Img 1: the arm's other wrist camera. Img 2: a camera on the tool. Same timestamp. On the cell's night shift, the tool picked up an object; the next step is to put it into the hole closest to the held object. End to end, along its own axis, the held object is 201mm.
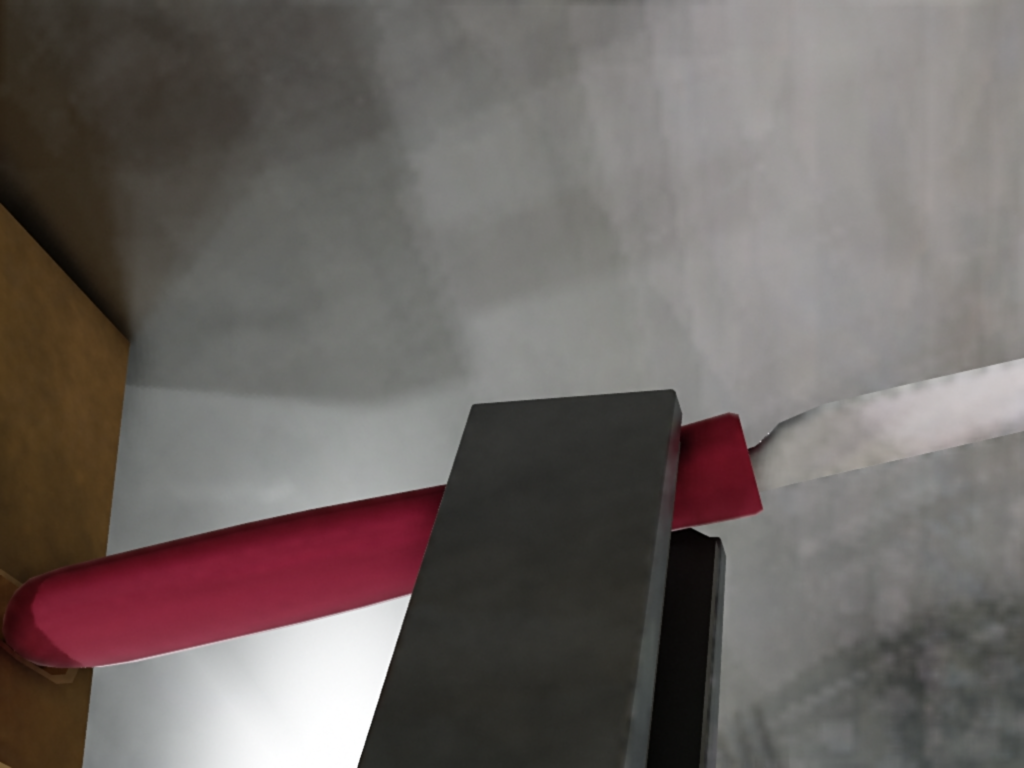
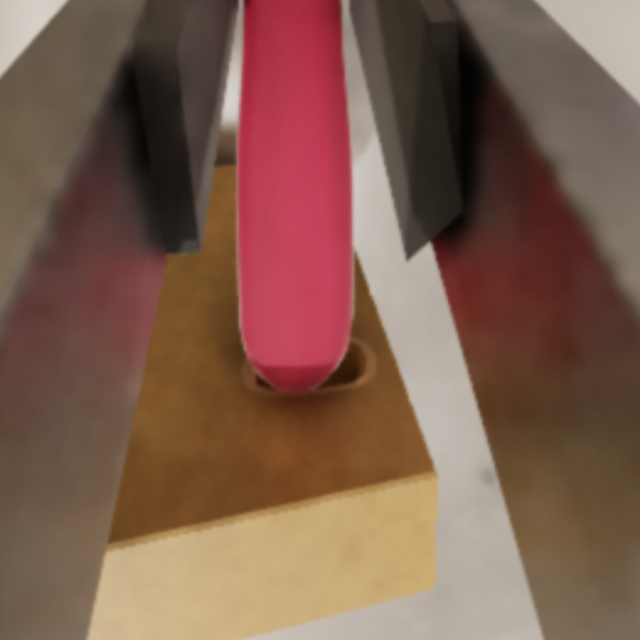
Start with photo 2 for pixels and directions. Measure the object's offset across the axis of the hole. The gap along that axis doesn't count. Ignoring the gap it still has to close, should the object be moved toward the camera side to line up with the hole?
No
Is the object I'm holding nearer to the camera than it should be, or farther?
It's nearer than it should be.
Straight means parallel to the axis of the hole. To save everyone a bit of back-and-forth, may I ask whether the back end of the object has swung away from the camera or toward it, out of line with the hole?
Toward
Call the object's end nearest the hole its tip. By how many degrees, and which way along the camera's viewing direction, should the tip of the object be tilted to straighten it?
2.8° toward the camera
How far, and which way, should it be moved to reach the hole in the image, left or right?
2 mm right
